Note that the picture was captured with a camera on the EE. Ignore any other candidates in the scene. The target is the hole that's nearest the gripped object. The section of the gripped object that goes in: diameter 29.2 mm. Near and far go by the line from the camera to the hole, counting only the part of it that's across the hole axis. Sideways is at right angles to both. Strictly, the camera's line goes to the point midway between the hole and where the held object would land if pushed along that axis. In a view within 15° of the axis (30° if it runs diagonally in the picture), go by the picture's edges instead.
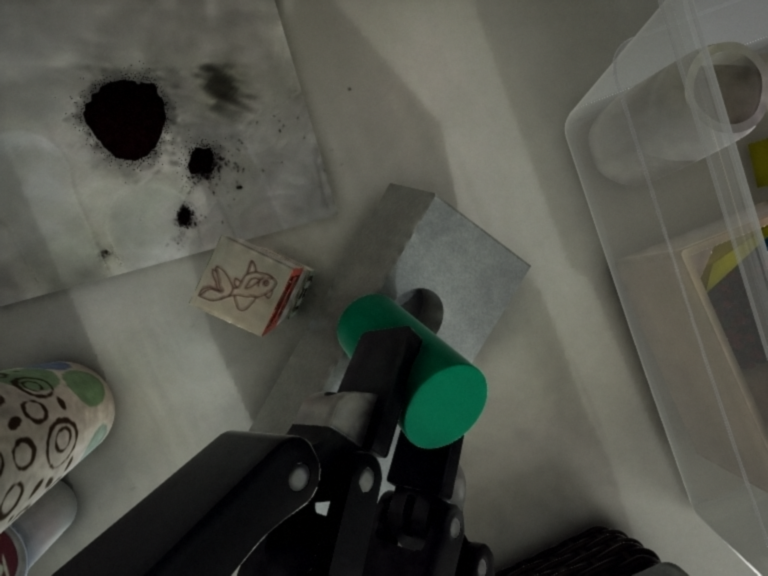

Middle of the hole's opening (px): (413, 321)
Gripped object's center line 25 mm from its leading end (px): (394, 353)
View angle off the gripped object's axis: 34°
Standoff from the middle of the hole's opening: 1.9 mm
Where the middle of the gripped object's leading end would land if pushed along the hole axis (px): (367, 323)
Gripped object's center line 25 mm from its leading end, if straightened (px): (396, 352)
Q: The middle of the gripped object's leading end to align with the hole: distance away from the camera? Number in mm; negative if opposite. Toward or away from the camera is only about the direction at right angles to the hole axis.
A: 17.8
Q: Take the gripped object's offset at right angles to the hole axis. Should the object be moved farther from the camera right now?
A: Yes
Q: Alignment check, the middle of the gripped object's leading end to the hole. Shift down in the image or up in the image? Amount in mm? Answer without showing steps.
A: 14.4 mm up
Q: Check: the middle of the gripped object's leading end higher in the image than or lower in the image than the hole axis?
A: Lower
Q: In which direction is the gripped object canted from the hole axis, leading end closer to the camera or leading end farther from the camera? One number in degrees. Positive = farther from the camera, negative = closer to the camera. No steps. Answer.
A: 0
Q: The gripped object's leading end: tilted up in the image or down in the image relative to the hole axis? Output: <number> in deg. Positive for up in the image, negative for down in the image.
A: 1
